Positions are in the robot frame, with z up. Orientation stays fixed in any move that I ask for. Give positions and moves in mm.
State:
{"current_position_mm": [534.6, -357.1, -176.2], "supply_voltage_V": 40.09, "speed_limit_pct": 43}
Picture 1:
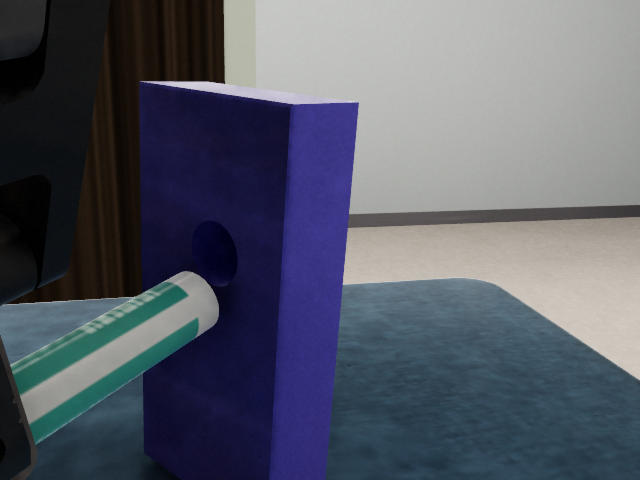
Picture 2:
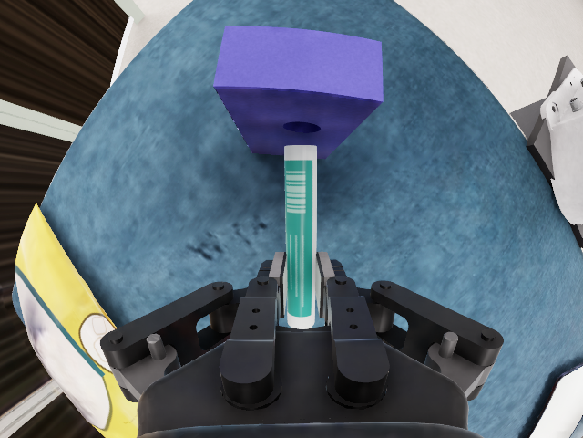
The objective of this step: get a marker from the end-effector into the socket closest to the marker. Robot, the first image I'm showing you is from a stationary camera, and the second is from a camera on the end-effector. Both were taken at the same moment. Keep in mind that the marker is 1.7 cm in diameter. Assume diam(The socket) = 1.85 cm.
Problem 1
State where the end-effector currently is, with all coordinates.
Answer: [534.6, -357.1, -176.2]
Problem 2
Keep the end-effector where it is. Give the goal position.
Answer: [534.6, -357.1, -176.2]
